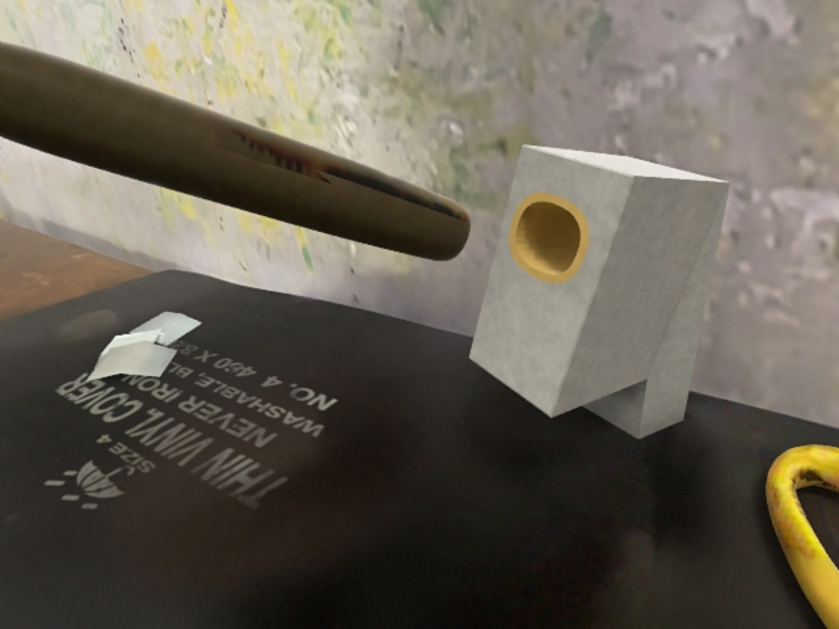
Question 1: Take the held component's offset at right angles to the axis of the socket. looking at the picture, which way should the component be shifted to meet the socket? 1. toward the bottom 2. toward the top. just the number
1
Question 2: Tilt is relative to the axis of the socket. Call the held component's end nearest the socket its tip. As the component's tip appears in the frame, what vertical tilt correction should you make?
Tip tilted up
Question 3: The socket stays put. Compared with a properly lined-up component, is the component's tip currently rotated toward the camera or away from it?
The tip is rotated 4° away from the camera.
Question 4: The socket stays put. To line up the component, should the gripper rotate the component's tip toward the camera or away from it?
Rotate the tip 4° toward the camera.
